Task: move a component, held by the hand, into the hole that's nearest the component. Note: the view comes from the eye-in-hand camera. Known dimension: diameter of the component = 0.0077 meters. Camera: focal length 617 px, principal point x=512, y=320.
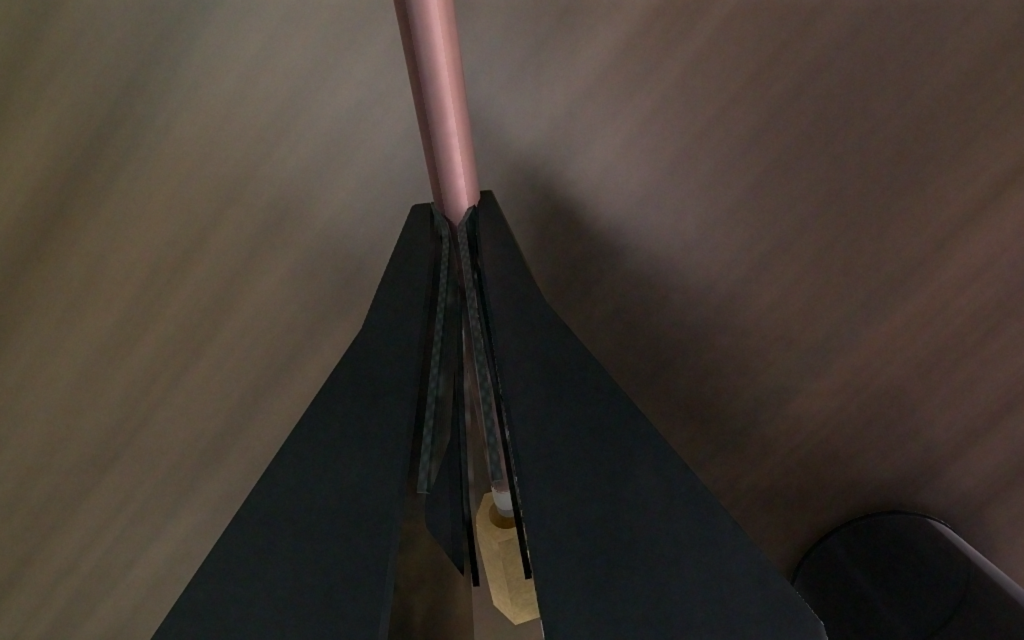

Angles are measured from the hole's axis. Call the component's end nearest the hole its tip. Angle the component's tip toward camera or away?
toward
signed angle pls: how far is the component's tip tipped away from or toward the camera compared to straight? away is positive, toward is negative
+9°
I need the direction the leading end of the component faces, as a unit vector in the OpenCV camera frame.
[0.08, 0.69, 0.72]
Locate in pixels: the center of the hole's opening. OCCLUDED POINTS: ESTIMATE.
x=507, y=512
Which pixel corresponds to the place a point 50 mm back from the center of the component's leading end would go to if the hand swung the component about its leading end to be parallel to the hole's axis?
x=485, y=380
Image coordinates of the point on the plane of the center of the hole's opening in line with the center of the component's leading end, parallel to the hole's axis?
x=509, y=512
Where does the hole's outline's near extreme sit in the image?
x=510, y=528
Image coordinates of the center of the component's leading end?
x=509, y=507
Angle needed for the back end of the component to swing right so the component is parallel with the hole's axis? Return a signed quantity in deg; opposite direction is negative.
0
